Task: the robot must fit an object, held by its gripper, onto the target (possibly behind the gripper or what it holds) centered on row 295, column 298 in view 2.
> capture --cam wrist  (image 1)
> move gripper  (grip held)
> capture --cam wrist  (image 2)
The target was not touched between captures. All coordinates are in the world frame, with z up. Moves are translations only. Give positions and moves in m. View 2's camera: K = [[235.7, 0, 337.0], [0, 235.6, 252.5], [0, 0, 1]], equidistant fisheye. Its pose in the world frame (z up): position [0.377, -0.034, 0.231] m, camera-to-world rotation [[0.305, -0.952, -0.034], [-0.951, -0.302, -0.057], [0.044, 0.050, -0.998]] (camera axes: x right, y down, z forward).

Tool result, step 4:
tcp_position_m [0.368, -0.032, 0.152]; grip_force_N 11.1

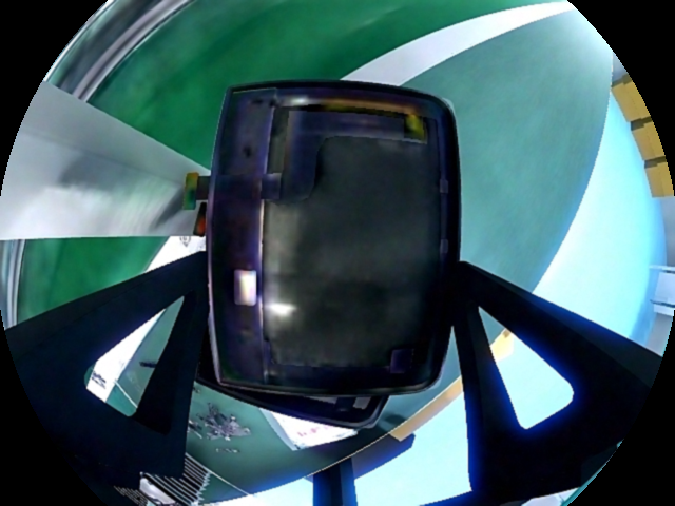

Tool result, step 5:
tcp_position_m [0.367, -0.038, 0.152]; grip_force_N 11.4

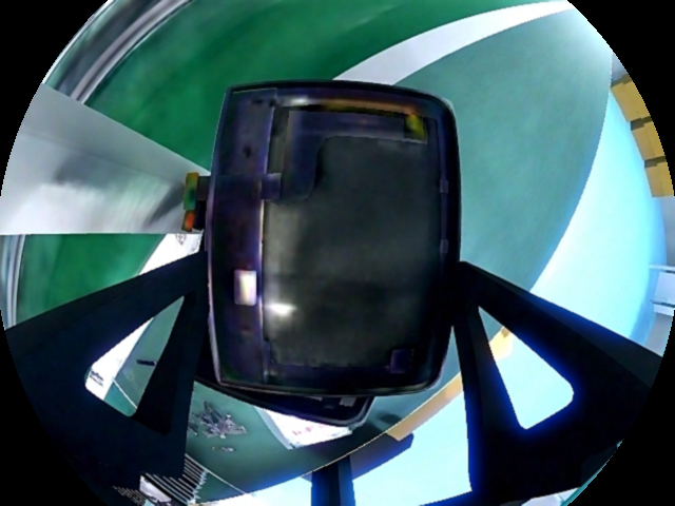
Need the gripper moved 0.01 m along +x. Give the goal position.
[0.377, -0.038, 0.152]
